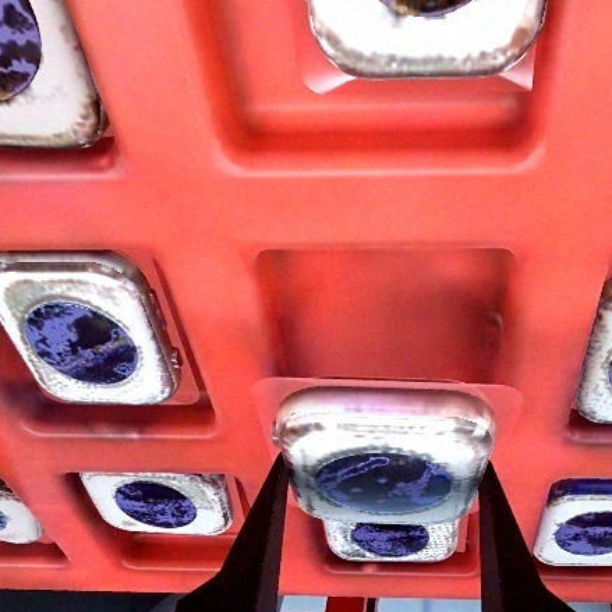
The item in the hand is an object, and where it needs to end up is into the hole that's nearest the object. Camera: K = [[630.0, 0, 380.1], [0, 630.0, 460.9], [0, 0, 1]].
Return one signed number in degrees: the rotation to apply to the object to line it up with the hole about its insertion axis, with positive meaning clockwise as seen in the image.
-3.7

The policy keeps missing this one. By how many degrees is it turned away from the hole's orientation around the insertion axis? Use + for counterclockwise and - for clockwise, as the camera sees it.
-3.7°

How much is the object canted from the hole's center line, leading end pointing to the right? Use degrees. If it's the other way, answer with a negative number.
-0.8

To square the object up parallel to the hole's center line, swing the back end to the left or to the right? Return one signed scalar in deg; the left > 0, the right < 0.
0.8

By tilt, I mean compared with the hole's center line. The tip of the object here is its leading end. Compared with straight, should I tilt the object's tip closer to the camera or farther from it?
Farther from the camera.

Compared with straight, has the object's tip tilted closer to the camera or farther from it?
Closer to the camera.

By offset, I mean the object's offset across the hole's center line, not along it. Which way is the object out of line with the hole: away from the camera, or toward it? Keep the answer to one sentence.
It is out of line toward the camera.

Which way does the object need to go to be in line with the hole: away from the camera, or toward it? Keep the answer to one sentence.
It needs to go away from the camera.

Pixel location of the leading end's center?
[385, 439]

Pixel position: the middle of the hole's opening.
[387, 356]

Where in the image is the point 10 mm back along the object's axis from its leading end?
[384, 485]

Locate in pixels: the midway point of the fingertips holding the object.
[385, 458]

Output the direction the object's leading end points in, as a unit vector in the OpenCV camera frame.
[0.03, -0.88, 0.47]

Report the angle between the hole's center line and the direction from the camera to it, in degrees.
41.5°

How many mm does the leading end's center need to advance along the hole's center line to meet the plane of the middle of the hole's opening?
30.9 mm

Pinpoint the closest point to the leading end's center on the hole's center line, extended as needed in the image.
[382, 458]

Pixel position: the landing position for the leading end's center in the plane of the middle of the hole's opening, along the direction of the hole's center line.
[390, 337]
